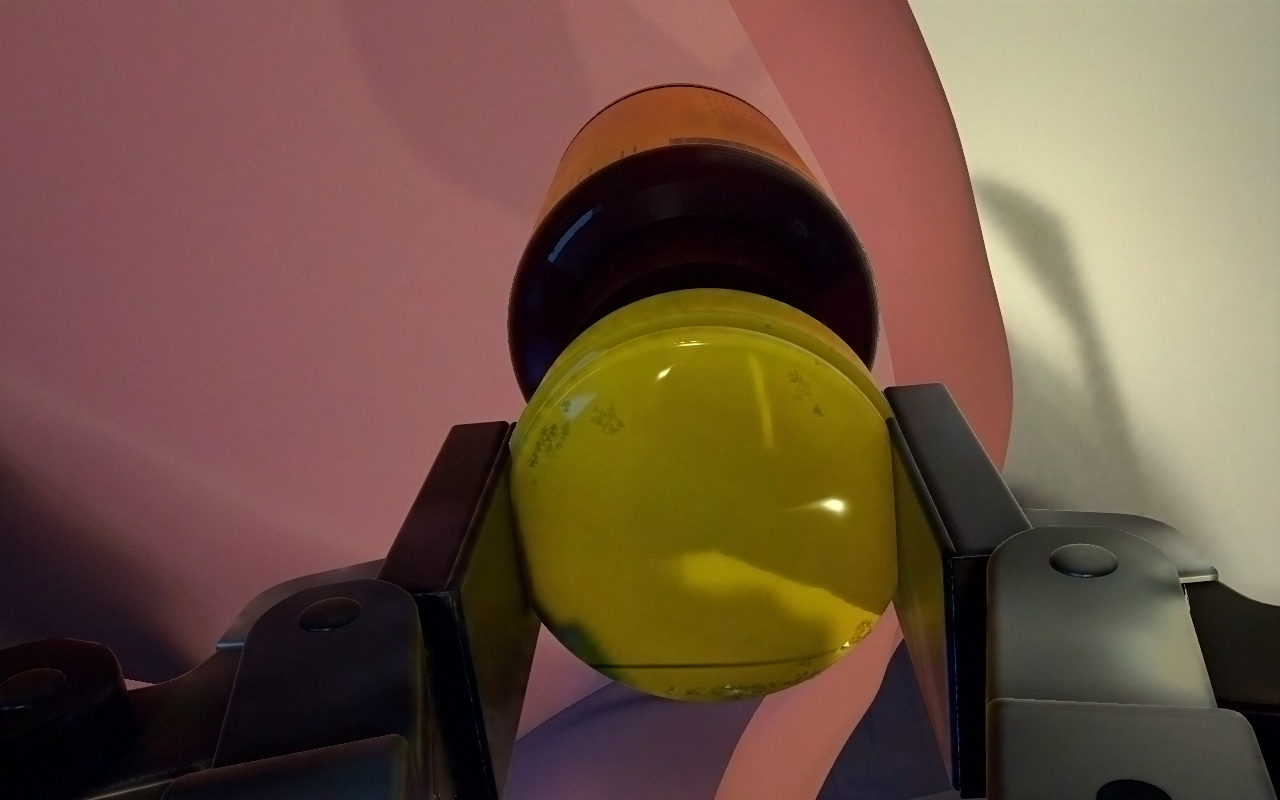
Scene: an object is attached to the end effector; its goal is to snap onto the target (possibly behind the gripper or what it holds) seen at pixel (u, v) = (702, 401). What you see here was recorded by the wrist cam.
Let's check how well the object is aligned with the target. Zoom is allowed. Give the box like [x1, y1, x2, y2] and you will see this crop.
[390, 170, 990, 770]
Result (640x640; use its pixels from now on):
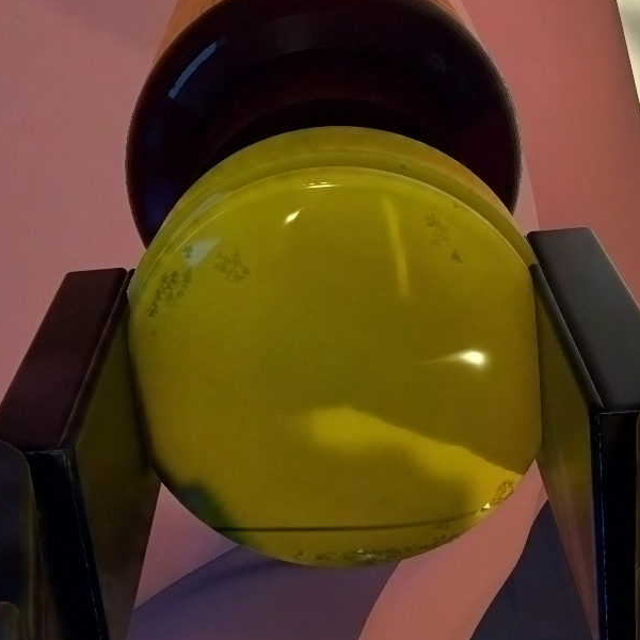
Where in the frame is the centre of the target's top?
[333, 246]
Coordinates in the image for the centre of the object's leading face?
[338, 321]
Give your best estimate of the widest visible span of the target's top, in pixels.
306 px
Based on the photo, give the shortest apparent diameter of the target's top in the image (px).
284 px
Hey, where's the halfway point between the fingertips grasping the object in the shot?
[337, 342]
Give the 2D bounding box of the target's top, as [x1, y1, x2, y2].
[181, 98, 485, 382]
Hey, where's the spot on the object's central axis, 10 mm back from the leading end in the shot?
[337, 363]
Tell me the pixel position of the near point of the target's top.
[314, 97]
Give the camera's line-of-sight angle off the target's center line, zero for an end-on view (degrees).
21 degrees
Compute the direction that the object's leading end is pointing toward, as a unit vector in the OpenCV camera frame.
[0.06, -0.33, 0.94]
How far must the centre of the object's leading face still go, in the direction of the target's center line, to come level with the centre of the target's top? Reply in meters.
0.0076 m
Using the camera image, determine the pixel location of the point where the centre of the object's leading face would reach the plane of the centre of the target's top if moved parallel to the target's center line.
[334, 292]
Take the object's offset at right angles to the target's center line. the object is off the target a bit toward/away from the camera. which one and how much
away, 5.1 mm
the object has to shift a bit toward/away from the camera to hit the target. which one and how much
toward, 5.1 mm
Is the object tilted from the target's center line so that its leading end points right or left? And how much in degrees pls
Right, 3 degrees
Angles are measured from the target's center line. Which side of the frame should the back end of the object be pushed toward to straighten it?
Right
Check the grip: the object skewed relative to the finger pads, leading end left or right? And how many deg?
Right, 1 degree
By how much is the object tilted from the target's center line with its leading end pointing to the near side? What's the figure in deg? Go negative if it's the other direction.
-1
